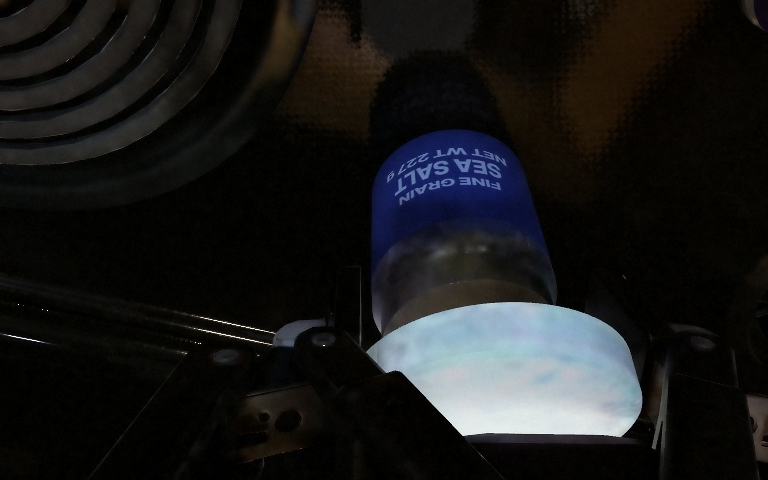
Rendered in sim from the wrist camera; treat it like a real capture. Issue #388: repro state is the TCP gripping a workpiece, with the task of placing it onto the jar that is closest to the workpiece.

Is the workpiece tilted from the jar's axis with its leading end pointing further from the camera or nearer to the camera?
Nearer
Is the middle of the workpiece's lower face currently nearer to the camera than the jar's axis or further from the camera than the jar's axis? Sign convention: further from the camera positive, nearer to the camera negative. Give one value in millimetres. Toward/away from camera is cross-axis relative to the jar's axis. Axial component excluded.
-34.8
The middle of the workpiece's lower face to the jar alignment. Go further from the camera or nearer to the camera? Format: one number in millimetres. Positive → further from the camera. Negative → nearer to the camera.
34.8
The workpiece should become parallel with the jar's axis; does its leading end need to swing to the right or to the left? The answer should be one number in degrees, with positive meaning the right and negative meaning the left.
-1.9
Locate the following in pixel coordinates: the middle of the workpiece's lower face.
(488, 380)
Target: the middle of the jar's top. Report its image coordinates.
(470, 342)
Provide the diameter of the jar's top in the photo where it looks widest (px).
179 px
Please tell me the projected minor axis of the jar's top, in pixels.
112 px
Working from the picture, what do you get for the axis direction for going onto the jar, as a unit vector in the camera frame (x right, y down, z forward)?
[-0.03, -0.66, 0.75]
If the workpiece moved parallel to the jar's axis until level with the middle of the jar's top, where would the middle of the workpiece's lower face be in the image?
(467, 267)
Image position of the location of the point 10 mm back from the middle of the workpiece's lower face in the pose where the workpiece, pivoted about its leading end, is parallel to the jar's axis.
(495, 417)
